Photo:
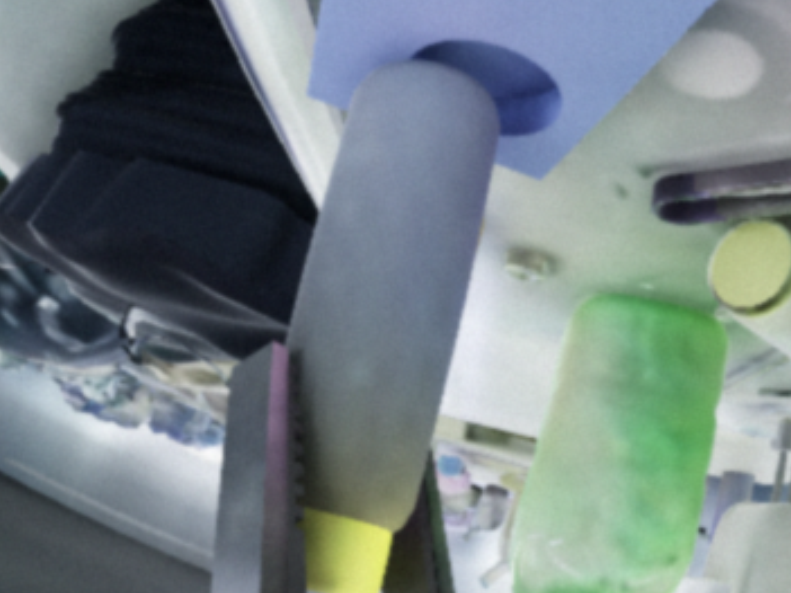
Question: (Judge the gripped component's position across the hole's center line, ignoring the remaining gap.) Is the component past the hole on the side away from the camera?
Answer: Yes
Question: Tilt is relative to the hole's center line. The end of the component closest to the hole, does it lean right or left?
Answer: It leans left.
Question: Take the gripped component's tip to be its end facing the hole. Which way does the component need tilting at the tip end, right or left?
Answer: Right
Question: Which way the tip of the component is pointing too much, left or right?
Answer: It points too much to the left.
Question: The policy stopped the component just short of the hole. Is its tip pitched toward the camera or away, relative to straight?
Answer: Its tip is pitched away from the camera.
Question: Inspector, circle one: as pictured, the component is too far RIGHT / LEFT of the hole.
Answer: Left
